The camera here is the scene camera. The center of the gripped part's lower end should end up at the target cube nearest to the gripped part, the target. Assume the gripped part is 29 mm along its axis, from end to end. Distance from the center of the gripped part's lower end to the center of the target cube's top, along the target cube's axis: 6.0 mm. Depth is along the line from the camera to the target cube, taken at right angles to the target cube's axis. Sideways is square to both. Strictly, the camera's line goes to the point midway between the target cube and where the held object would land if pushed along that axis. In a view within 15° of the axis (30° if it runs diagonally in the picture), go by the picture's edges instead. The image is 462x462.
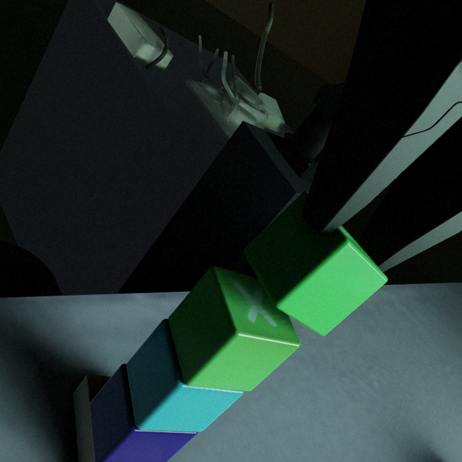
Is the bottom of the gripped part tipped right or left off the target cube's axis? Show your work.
Bottom at x=282, y=294
20 mm back along its center line: x=326, y=254
If it were straight, that would be at x=321, y=254
The difference has a component of 3.3 px right
At about 3.1 px/mm, that's 3.3 / 3.1 = 1.1 mm
Its tail end leans asin(1.1 / 20) = 3° that way, so its bottom points left
So: Left

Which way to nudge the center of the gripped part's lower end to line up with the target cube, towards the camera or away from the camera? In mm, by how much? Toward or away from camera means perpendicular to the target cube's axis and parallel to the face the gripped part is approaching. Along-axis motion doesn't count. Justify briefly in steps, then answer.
Bottom at x=282, y=294, target cube at x=257, y=304
Gap along the axis ≈ 6.0 mm
Pushed straight on, it lands at x=271, y=305
Its miss has a component of 8.9 px away from the camera
Scale that way ≈ 1.48 px/mm
Offset = 8.9 / 1.48 = 6.0 mm
So: Towards, 6.0 mm

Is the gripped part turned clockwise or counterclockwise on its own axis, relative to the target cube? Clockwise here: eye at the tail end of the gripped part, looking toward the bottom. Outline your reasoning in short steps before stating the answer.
Across its bottom, its midline runs from x=266, y=268 to x=301, y=324
Matched to the target cube, that would run from x=264, y=267 to x=302, y=325
So it's rolled about 3° clockwise
So: Clockwise

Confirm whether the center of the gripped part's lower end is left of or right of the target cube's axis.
Right

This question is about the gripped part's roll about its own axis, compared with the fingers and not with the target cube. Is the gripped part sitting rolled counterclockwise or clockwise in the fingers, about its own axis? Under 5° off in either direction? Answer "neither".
neither

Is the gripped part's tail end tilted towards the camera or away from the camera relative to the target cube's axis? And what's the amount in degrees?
Away, 15°
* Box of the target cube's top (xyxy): [211, 262, 303, 346]
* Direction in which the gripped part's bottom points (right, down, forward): [-0.72, 0.66, 0.23]
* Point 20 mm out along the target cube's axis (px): x=296, y=264
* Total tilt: 15°
